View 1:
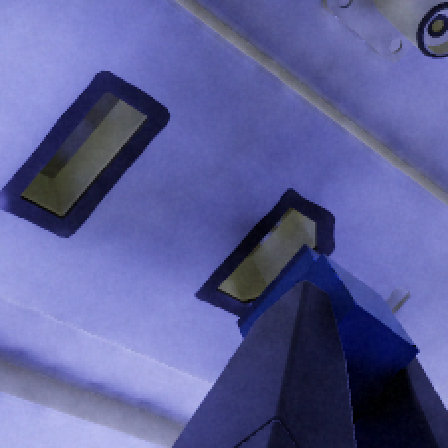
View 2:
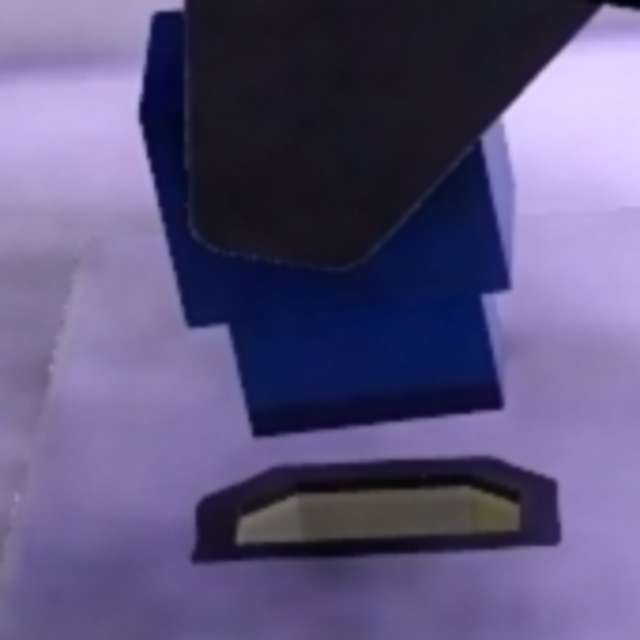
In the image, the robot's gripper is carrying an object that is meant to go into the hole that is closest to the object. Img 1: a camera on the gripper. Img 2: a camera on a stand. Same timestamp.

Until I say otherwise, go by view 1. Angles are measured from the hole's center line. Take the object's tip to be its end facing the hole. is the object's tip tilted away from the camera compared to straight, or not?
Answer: yes

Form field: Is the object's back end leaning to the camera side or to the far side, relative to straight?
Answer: The back end leans 14.8° to the camera side.

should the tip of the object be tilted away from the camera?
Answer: no

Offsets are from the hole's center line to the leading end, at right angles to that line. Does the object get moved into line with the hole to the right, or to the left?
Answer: right
